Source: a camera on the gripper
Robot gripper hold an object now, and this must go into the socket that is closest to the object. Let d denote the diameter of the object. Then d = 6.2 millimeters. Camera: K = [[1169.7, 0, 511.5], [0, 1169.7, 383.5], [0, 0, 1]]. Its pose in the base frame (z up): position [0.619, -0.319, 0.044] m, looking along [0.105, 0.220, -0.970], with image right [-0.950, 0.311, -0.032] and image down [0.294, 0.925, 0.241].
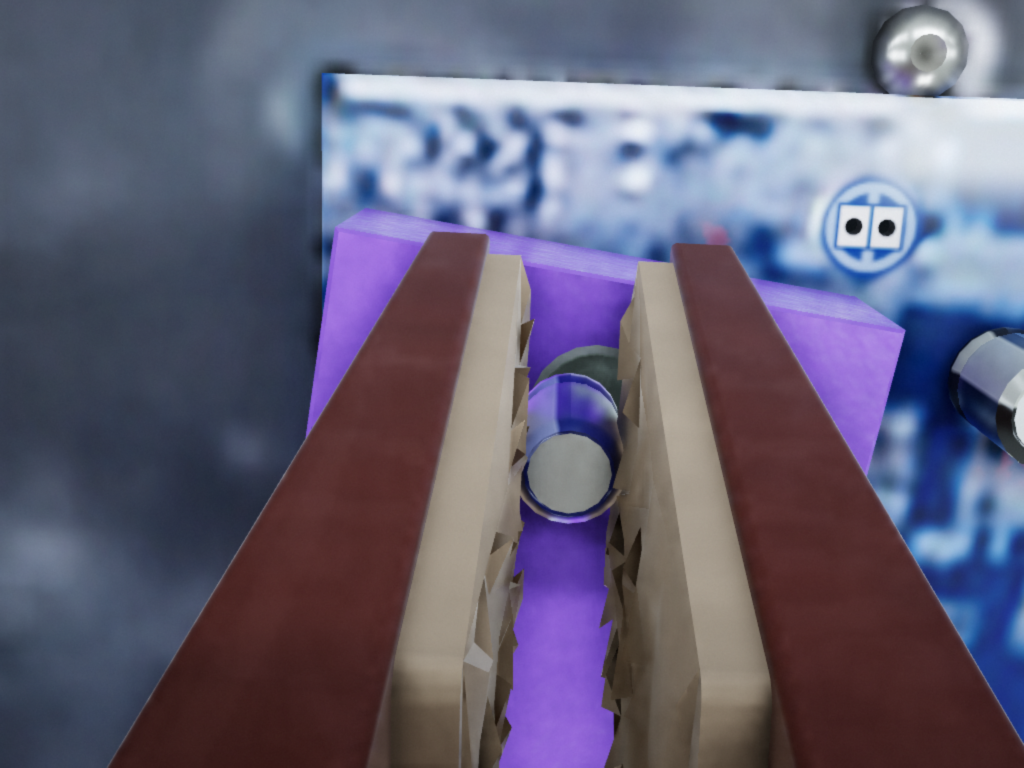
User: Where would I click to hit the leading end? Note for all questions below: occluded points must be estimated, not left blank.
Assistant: (569, 418)
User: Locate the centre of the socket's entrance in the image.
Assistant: (595, 409)
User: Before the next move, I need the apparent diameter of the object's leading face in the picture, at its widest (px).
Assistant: 98
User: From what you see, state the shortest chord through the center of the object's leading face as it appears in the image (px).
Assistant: 93
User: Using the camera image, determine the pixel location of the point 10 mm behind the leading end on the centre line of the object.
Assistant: (569, 468)
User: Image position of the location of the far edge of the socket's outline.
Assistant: (600, 464)
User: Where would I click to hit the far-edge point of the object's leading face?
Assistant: (573, 464)
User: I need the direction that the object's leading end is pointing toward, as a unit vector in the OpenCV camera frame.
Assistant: [0.05, -0.25, 0.97]
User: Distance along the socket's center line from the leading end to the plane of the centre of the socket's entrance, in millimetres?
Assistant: 1.3 mm
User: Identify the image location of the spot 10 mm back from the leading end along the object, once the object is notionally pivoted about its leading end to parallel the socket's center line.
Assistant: (571, 466)
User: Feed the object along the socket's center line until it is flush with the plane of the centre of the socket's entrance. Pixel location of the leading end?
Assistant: (568, 413)
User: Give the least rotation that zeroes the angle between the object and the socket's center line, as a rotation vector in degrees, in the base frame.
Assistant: [0, -1, 0]
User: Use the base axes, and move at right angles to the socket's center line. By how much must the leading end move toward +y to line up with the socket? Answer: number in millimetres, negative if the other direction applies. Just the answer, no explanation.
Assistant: 0.3
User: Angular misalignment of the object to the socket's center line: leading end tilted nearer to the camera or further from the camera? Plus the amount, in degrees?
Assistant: 1° nearer
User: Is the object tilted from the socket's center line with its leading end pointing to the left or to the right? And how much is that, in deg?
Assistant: 1° right
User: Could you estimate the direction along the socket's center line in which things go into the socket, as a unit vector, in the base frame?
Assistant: [0.00, 0.00, -1.00]
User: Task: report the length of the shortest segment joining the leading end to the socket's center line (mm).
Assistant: 1.7
